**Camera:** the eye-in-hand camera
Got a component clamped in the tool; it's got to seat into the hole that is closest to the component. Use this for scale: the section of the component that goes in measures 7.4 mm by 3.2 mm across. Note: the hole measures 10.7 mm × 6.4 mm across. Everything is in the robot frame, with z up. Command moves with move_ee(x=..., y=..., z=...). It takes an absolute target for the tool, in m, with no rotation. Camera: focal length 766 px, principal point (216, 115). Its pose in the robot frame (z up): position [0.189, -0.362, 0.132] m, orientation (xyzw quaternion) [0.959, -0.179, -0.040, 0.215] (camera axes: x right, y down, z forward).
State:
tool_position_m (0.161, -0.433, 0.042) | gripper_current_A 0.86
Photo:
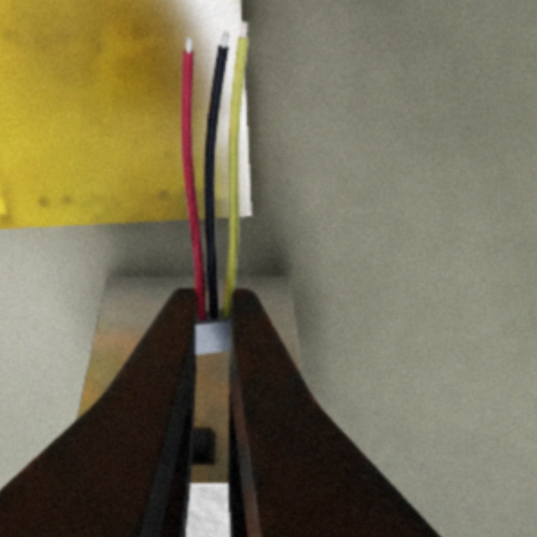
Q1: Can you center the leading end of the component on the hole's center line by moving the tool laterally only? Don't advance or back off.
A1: move_ee(x=0.155, y=-0.431, z=0.042)
